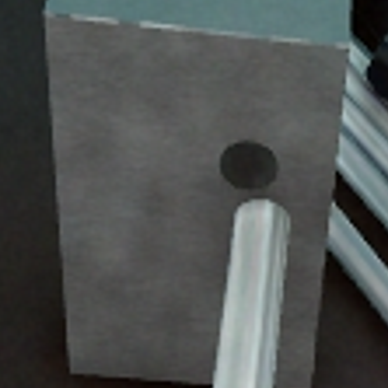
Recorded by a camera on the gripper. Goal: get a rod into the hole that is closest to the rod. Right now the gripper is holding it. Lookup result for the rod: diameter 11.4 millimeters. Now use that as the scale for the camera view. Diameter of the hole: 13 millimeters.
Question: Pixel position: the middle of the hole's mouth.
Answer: [248, 166]
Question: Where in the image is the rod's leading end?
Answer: [262, 218]
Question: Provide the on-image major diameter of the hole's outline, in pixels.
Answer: 60 px
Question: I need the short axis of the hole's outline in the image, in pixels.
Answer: 49 px
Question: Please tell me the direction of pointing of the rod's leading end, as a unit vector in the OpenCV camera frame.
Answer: [0.03, -0.82, 0.57]
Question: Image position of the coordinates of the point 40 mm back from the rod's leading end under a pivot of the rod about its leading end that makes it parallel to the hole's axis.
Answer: [250, 348]
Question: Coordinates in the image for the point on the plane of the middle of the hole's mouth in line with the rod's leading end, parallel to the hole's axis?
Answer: [266, 170]
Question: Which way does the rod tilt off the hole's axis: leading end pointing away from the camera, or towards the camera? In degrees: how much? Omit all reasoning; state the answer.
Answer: Towards, 8°
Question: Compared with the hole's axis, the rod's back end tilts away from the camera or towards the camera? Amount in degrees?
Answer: Away, 8°
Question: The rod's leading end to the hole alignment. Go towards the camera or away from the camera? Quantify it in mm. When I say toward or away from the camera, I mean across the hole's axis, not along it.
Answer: Towards, 0.6 mm
